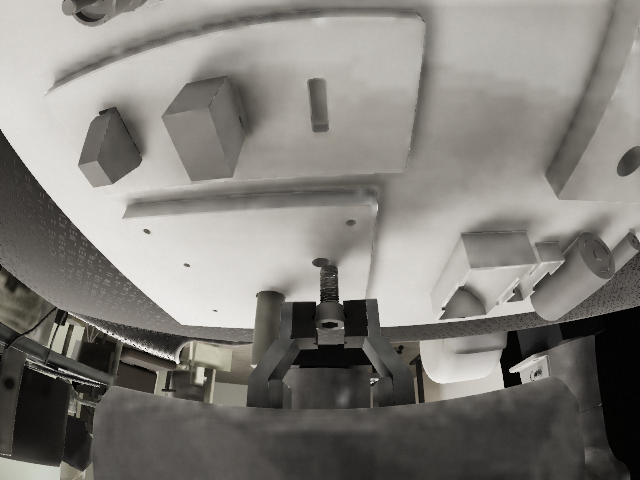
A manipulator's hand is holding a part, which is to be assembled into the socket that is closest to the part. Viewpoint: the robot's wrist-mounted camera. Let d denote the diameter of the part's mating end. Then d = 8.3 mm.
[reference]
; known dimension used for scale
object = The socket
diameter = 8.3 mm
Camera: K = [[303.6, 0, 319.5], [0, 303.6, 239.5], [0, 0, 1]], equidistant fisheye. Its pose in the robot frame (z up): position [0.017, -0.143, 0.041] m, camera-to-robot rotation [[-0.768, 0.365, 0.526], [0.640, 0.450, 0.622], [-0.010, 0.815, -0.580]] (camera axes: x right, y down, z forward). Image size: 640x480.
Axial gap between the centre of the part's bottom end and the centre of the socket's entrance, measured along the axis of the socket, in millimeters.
2.4 mm
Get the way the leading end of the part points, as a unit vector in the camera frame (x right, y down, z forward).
[0.00, -0.78, 0.63]
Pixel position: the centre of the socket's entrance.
[321, 262]
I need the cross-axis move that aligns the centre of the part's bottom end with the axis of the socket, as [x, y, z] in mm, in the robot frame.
[1.7, -3.7, 0.0]
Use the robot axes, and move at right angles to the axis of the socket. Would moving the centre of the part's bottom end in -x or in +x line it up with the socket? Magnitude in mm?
1.7 mm +x
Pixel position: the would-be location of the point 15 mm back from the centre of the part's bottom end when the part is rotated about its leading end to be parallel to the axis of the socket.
[329, 298]
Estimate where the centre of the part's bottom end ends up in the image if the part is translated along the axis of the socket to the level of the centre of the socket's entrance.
[329, 264]
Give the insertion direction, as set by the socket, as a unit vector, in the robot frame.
[0.00, 0.00, -1.00]
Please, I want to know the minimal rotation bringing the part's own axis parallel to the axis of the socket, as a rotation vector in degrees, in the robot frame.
[-2, 2, 0]
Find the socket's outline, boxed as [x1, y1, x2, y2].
[312, 258, 330, 267]
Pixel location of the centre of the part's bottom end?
[329, 269]
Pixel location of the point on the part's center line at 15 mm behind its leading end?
[329, 297]
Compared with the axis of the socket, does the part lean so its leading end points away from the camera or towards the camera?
Away
